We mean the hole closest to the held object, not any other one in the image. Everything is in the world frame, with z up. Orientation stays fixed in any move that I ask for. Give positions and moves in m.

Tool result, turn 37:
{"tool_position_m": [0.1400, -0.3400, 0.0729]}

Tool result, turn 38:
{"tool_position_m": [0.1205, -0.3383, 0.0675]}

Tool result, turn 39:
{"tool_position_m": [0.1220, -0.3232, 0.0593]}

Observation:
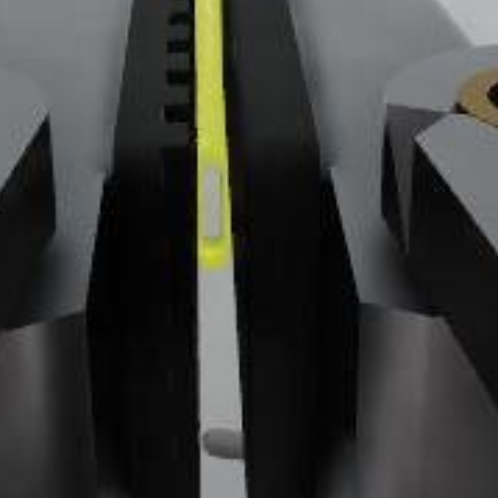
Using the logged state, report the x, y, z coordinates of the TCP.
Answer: [0.1220, -0.3232, 0.0593]
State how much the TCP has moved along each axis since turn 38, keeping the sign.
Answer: [0.0015, 0.0151, -0.0082]
